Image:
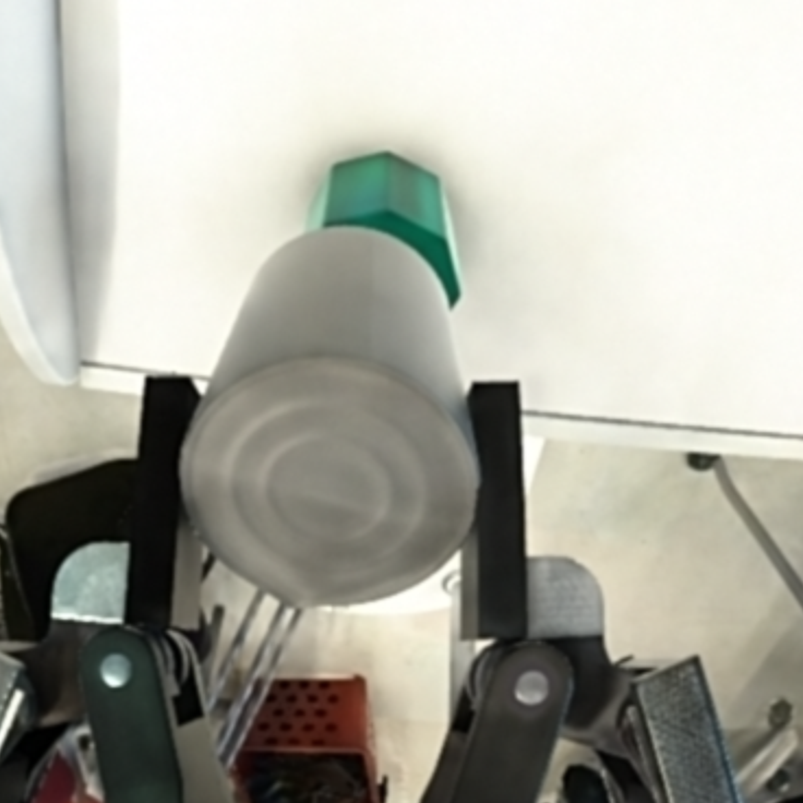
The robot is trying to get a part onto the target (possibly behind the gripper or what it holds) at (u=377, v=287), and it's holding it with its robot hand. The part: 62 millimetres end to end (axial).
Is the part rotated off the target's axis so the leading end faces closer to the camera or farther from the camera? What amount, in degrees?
9.3 deg farther
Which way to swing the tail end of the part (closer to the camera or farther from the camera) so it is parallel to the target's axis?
Farther
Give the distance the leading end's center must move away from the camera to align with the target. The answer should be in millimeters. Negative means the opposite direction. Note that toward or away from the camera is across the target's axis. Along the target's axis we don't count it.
8.3
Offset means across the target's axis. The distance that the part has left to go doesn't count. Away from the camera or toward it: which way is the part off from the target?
toward
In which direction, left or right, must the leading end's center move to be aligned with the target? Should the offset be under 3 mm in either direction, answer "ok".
Right
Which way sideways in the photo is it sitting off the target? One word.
left
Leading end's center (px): (345, 325)
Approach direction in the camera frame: [0.15, -0.52, 0.84]
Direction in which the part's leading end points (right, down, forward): [0.14, -0.38, 0.91]
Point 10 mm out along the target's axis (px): (377, 309)
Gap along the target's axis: 30.9 mm
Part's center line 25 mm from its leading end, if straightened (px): (339, 398)
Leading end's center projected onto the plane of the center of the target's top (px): (352, 255)
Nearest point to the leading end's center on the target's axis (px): (375, 360)
